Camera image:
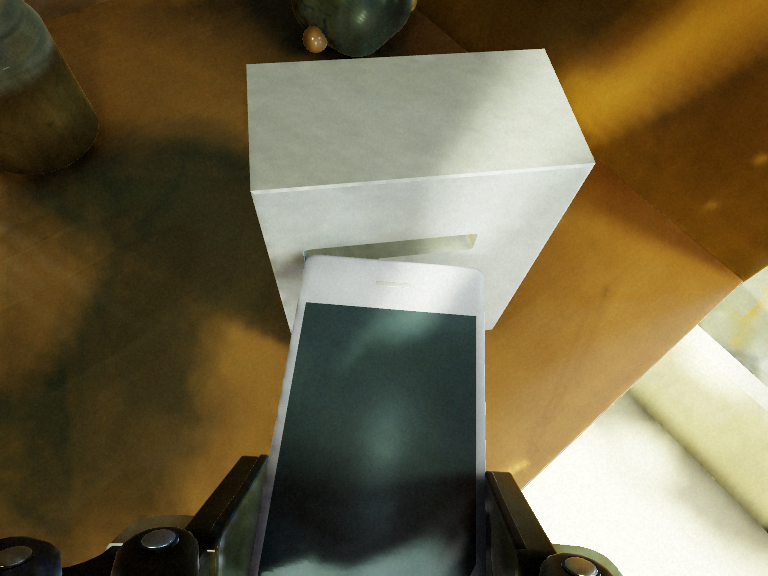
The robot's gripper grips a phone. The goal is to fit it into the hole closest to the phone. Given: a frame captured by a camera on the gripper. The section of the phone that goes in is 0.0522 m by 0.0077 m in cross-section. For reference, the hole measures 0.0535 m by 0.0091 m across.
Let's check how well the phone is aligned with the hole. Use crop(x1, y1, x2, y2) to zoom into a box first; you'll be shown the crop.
crop(120, 116, 580, 576)
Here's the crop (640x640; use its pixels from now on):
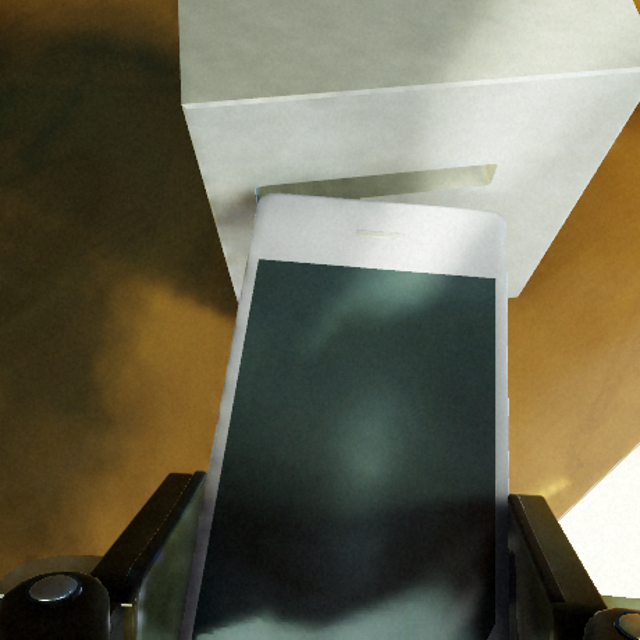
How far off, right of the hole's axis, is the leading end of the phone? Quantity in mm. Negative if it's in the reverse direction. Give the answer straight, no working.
0.4
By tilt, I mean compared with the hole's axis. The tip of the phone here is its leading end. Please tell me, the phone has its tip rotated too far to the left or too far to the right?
Too far to the right.
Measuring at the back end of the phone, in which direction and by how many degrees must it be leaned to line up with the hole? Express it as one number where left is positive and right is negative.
-13°
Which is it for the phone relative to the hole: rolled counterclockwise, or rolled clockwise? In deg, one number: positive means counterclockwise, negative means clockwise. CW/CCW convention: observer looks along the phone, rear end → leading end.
1
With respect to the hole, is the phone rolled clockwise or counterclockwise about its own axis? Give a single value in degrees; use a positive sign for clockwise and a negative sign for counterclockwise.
-1
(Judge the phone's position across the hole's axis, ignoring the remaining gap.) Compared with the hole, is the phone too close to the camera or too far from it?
Too close
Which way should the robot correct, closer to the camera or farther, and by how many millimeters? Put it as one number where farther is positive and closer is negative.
+2.5 mm
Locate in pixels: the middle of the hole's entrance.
[377, 185]
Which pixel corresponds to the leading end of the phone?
[383, 207]
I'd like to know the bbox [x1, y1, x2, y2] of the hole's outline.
[254, 163, 498, 208]
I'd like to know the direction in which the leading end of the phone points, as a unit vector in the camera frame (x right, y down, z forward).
[0.08, -0.88, 0.46]
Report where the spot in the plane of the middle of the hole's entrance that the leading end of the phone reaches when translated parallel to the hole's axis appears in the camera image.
[378, 179]
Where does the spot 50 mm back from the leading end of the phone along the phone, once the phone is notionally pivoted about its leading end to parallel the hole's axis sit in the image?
[427, 444]
